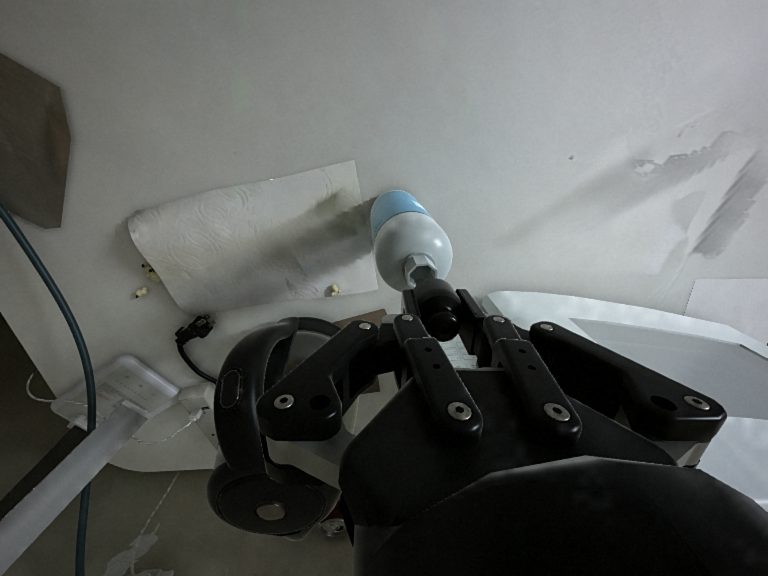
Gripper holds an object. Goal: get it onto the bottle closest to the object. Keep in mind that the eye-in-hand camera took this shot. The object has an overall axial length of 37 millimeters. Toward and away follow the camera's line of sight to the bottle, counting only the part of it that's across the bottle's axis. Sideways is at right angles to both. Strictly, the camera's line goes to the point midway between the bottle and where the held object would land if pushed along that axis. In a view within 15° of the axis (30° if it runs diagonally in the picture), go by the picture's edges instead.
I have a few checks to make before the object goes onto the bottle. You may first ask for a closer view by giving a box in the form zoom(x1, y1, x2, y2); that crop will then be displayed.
zoom(340, 190, 490, 340)
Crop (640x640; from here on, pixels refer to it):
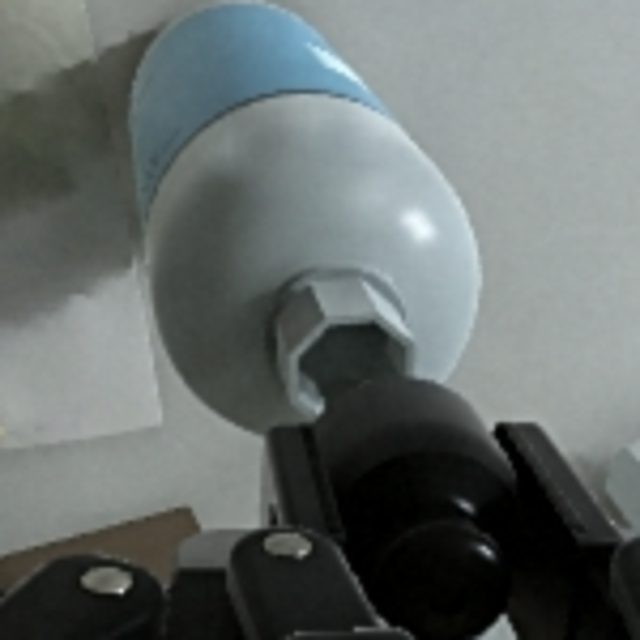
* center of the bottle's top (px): (352, 373)
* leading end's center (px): (393, 464)
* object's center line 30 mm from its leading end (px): (436, 570)
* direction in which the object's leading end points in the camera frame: [-0.02, -0.39, 0.92]
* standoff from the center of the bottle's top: 33.4 mm
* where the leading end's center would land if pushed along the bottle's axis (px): (349, 366)
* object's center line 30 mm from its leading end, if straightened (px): (447, 586)

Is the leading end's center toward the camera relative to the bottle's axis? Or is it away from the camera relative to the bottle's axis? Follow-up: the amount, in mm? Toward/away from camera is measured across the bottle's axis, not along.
toward, 1.6 mm

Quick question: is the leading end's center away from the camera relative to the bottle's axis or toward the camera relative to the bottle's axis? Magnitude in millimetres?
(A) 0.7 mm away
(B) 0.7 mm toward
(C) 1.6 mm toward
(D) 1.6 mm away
C

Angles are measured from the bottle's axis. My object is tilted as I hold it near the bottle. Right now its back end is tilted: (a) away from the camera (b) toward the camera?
b

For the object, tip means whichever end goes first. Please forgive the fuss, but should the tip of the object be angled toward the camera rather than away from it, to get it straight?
Yes
